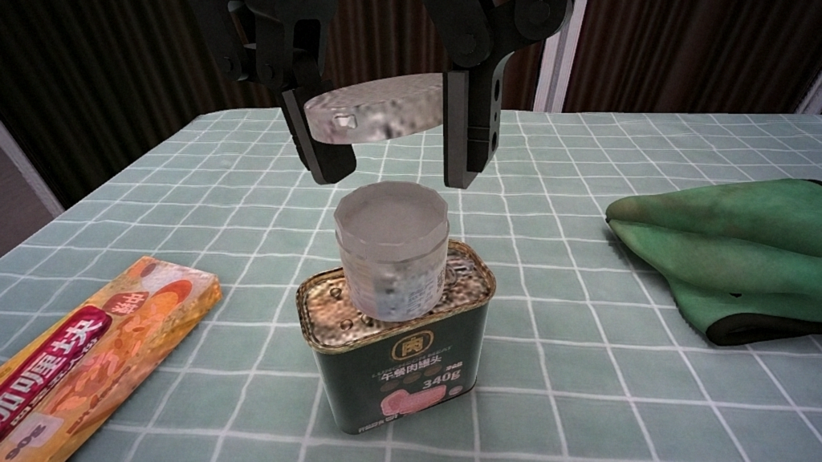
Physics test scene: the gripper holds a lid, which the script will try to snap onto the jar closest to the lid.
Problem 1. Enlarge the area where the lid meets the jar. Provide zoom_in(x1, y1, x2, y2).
zoom_in(290, 40, 530, 280)
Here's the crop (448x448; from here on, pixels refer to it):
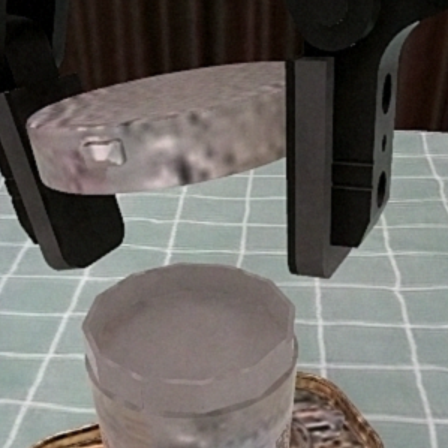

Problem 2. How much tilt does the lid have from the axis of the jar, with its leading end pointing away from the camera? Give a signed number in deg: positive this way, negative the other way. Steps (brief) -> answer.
If it were straight, the lid would be seen about 69° from end-on
It's seen about 78° from end-on
Its rear end leans 78 - 69 = 9° away from the camera, so its leading end points towards the camera
Final answer: -9

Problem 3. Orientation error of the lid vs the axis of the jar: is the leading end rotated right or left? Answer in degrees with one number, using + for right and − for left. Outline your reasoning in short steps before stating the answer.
Leading end at (180,149)
10 mm back along its center line: (170,95)
If it were straight, that would be at (177,97)
The difference has a component of 6.9 px left
At about 5.37 px/mm, that's 6.9 / 5.37 = 1.3 mm
Its rear end leans asin(1.3 / 10) = 7° that way, so its leading end points right
Final answer: 7

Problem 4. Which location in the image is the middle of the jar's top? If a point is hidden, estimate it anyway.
(189,316)

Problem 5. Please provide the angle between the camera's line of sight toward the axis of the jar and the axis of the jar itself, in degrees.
55°

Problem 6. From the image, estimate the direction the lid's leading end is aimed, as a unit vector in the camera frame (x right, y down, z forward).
[0.16, 0.86, 0.48]

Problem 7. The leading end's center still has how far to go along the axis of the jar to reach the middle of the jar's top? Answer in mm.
39.0 mm

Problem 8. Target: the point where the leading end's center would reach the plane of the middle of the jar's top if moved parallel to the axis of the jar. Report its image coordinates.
(190,315)
